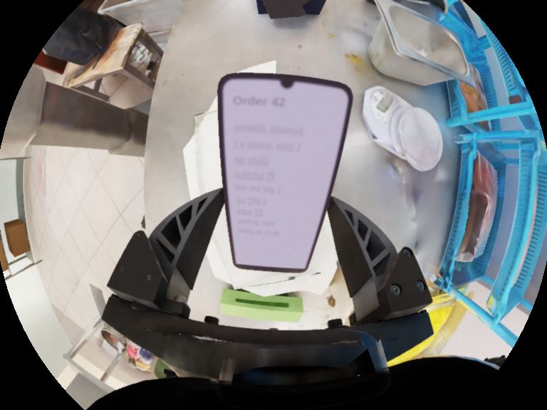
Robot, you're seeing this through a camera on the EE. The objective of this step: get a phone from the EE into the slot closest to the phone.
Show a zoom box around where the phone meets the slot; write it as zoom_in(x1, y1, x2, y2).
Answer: zoom_in(100, 10, 430, 340)
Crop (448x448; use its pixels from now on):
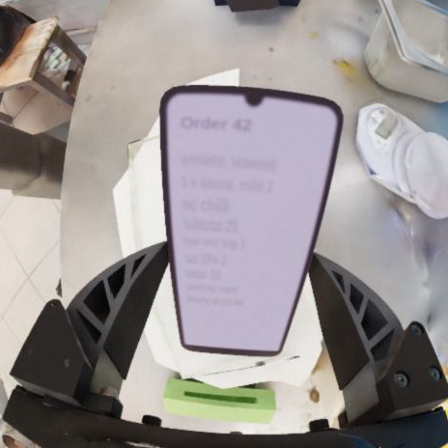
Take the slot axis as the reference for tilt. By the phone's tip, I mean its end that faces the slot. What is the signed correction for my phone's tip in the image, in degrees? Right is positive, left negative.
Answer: -3°
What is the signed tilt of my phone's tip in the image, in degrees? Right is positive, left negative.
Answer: 3°
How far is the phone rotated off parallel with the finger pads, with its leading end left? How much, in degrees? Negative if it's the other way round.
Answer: 0
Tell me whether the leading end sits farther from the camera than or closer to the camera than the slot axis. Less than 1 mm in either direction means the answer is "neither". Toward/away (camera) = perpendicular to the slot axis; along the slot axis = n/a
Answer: Closer
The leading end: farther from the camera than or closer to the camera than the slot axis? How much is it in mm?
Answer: 13.5 mm closer
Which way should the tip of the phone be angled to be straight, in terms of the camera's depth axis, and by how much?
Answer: Toward the camera, 9°
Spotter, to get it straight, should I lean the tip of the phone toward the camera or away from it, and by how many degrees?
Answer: Toward the camera, 9°
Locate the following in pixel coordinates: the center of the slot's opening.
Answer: [220, 397]
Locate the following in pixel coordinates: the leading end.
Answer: [230, 352]
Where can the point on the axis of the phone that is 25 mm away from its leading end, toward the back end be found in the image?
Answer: [232, 332]
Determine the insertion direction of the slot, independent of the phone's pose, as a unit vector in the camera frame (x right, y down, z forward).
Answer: [-0.13, 0.87, 0.48]
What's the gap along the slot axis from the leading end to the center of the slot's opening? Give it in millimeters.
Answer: 87.5 mm
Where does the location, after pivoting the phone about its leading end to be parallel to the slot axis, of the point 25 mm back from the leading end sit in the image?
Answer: [235, 328]
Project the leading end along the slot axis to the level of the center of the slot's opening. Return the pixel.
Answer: [219, 408]
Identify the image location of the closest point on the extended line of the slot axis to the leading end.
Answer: [231, 339]
